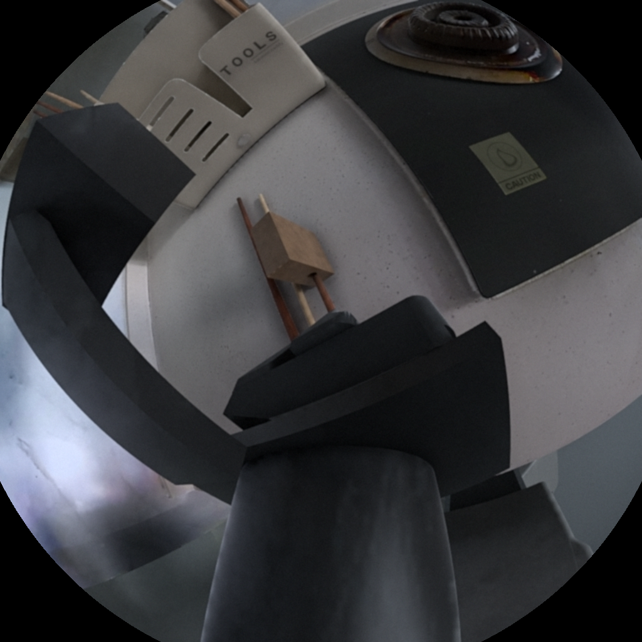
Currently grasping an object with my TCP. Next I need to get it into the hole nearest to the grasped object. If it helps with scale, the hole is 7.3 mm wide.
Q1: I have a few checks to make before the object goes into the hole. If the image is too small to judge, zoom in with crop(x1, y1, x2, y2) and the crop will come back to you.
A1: crop(260, 260, 360, 360)
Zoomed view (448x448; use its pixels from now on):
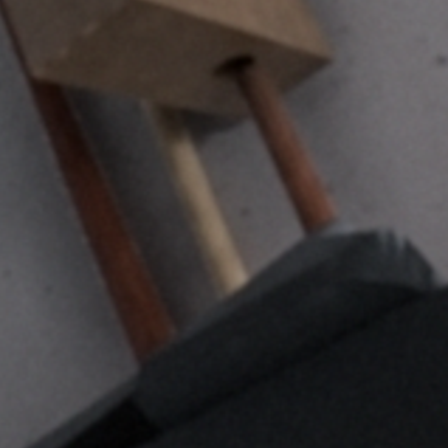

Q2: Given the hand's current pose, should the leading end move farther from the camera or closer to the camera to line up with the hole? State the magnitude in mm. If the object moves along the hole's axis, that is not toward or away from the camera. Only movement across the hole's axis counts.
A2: Closer, 1.6 mm

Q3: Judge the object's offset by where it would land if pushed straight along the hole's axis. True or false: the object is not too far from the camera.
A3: False

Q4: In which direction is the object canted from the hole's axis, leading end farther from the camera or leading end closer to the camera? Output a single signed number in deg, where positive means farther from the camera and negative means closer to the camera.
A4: -0.6
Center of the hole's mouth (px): (232, 68)
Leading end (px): (248, 72)
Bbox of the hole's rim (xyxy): [208, 54, 256, 83]
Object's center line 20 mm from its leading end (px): (305, 192)
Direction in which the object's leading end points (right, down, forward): [-0.40, -0.89, 0.24]
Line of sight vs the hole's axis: 65.1 degrees
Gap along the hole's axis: 0.8 mm
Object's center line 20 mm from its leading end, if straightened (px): (304, 192)
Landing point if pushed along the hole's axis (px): (246, 67)
